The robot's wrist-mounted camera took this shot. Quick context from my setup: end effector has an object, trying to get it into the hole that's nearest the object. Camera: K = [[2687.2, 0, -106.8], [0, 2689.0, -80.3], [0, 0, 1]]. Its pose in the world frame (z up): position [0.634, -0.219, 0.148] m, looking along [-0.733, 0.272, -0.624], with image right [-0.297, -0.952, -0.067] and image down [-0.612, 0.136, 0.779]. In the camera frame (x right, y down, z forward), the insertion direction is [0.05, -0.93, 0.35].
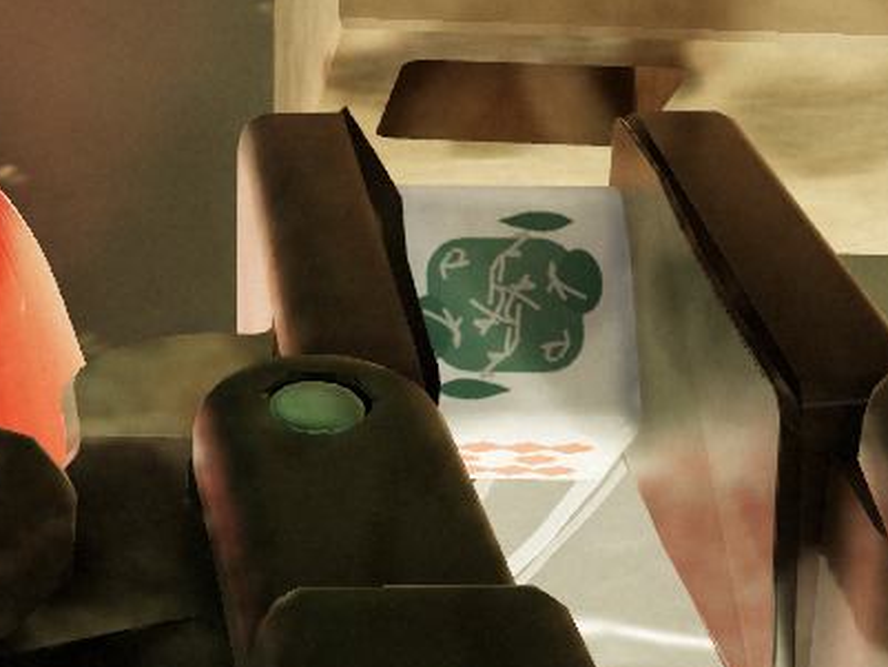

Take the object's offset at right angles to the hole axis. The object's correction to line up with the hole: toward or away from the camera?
Toward

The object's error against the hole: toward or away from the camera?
Away
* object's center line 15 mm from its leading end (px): (495, 445)
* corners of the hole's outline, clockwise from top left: (404, 58), (692, 68), (634, 147), (373, 138)
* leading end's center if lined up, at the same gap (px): (527, 204)

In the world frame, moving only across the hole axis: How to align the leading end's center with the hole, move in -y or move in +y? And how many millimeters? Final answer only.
-y, 3.0 mm

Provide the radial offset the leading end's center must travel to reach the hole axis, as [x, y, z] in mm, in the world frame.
[2.1, -3.0, 0.9]

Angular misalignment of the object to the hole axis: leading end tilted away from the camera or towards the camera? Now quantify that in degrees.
away, 1 deg

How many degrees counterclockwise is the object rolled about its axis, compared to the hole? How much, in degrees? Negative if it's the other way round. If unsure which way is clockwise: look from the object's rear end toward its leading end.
2
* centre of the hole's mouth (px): (524, 105)
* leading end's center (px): (483, 214)
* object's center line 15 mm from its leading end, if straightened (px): (489, 446)
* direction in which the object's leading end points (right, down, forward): [0.03, -0.93, 0.37]
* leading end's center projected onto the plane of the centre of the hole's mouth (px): (481, 116)

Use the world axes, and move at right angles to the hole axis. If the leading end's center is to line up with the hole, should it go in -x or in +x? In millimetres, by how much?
+x, 2.1 mm

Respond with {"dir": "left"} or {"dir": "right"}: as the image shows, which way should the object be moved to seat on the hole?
{"dir": "right"}

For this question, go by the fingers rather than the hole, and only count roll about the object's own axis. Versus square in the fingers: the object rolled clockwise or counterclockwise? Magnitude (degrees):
counterclockwise, 4 deg

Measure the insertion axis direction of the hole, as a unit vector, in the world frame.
[0.30, -0.08, -0.95]

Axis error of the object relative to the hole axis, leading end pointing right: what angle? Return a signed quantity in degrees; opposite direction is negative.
-1
